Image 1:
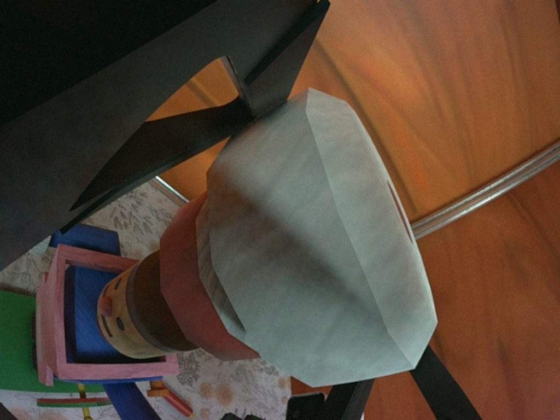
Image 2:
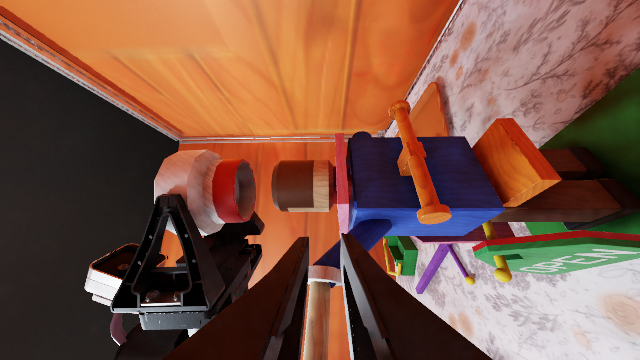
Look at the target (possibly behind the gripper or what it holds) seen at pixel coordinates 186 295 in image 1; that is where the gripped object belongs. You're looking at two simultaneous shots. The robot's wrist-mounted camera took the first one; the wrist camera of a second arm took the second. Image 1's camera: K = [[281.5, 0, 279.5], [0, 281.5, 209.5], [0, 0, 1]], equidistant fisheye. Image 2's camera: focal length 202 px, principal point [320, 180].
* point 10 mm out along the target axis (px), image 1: [201, 289]
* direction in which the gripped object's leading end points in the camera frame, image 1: [-0.82, 0.38, 0.42]
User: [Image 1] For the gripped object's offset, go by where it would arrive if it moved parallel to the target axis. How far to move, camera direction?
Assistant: 4.9 mm away from the camera.
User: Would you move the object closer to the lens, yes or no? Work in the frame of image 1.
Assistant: No
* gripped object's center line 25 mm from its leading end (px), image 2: [219, 191]
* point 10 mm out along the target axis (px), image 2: [266, 185]
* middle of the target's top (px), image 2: [277, 185]
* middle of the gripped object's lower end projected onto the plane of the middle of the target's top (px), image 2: [277, 190]
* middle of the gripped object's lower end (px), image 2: [246, 190]
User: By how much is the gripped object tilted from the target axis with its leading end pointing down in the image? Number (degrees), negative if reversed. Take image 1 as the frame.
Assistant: -3.4
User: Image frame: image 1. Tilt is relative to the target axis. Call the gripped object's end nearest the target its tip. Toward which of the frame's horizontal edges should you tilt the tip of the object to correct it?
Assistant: Toward the bottom edge
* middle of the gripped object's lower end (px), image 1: [227, 278]
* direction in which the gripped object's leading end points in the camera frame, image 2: [1.00, -0.05, 0.01]
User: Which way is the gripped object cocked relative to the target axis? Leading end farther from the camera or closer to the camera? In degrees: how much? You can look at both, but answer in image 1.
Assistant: 0.6° farther
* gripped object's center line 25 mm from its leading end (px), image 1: [288, 256]
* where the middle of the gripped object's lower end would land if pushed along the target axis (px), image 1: [178, 299]
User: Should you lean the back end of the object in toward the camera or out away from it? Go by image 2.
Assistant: away
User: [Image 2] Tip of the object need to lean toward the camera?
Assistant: Yes
